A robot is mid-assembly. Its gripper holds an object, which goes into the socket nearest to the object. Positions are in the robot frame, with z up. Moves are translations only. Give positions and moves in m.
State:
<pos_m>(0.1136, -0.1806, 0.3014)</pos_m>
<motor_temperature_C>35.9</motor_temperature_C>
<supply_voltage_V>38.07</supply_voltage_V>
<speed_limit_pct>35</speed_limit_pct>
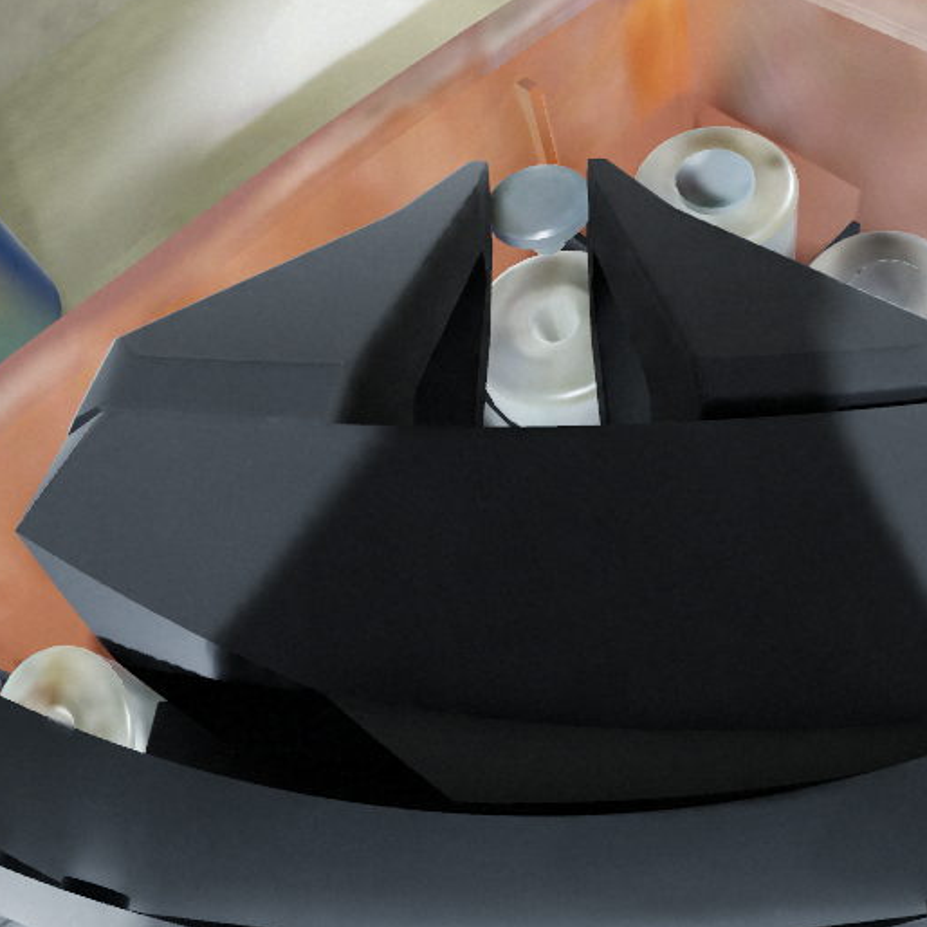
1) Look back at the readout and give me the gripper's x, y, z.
(0.1136, -0.1806, 0.3014)

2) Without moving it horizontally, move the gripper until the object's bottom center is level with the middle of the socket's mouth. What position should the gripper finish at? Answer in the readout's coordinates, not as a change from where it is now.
(0.1136, -0.1806, 0.2758)
